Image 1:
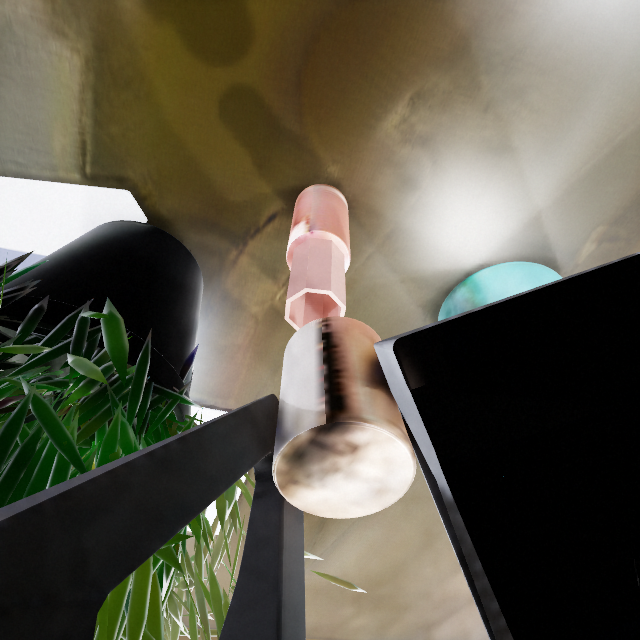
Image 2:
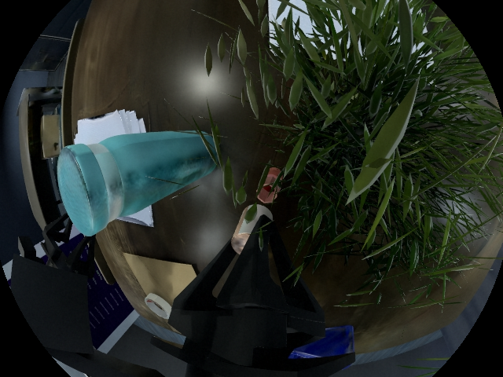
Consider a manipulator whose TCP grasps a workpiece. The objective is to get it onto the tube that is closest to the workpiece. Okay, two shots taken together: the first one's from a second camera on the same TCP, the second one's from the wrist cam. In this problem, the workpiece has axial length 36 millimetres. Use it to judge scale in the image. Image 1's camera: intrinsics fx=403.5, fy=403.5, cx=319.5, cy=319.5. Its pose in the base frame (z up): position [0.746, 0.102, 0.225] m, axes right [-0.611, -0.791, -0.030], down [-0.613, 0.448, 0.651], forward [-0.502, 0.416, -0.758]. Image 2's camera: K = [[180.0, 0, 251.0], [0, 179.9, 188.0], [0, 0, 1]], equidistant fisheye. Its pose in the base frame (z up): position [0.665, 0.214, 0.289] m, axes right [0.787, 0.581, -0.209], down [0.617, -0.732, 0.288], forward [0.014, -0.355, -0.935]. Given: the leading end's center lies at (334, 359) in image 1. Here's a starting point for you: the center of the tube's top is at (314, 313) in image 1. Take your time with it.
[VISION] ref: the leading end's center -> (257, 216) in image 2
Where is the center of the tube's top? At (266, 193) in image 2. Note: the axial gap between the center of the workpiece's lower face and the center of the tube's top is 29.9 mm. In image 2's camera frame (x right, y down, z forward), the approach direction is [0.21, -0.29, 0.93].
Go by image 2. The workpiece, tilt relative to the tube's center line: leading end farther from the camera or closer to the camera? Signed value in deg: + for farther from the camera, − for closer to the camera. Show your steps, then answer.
Leading end at (257, 216)
10 mm back along its center line: (255, 224)
If it were straight, that would be at (255, 222)
The difference has a component of 1.9 px farther from the camera
At about 1.08 px/mm, that's 1.9 / 1.08 = 1.8 mm
Its rear end leans asin(1.8 / 10) = 10° that way, so its leading end points closer to the camera
Answer: -10

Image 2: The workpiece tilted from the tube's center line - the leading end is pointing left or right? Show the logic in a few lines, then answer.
Leading end at (257, 216)
10 mm back along its center line: (255, 224)
If it were straight, that would be at (255, 222)
The difference has a component of 0.9 px right
At about 1.25 px/mm, that's 0.9 / 1.25 = 0.7 mm
Its rear end leans asin(0.7 / 10) = 4° that way, so its leading end points left
Answer: Left

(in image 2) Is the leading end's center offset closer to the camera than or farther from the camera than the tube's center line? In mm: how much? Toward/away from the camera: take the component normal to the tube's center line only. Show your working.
Image 2: leading end at (257, 216), tube at (266, 193)
Image 1: leading end at (334, 359), tube at (314, 313)
Let g be the gap along the axis, d the offset away from image 2's camera, and s the offset to the right in image 2
s ≈ 0.4 mm
In image 2 it looks 21.0 mm out along the axis: 0.34 g + 0.94 d = 21.0
In image 1 it looks 11.4 mm out along the axis: 0.64 g - 0.65 d - 0.41 s = 11.4
Solving: g = 29.8 mm, d = 11.6 mm
Answer: 11.6 mm farther
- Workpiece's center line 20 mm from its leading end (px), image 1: (339, 414)
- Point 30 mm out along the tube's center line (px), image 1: (310, 383)
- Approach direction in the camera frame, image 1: [0.03, -0.65, 0.76]
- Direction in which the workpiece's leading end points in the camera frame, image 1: [-0.02, -0.50, 0.87]
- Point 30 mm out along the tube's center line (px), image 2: (261, 205)
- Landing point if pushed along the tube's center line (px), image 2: (262, 203)
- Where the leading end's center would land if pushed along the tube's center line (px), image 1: (335, 289)

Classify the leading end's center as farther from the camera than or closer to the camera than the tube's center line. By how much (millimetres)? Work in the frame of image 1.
9.8 mm closer

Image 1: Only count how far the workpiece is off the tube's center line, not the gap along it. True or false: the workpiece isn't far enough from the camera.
True

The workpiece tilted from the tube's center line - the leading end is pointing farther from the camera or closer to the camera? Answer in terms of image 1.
Farther

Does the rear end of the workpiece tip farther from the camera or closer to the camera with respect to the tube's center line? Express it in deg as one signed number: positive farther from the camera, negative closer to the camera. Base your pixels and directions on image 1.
-11
